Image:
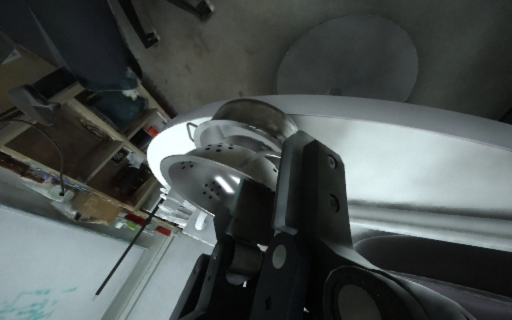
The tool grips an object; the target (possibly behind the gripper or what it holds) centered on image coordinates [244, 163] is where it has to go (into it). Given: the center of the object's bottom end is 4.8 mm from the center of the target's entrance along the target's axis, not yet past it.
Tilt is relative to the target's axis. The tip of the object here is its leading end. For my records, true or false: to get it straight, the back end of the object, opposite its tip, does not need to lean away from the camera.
False

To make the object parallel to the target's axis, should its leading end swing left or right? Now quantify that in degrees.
1 degree left

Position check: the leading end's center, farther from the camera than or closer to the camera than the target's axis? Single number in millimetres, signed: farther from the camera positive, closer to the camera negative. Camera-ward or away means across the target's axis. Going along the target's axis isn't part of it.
-16.6

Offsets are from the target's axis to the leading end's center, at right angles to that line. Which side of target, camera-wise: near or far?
Near.
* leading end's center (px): (251, 161)
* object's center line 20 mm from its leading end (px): (241, 181)
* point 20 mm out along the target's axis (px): (235, 182)
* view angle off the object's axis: 57 degrees
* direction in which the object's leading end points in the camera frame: [0.35, -0.75, 0.56]
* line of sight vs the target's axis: 62 degrees
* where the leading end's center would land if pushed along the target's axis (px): (253, 156)
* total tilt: 4 degrees
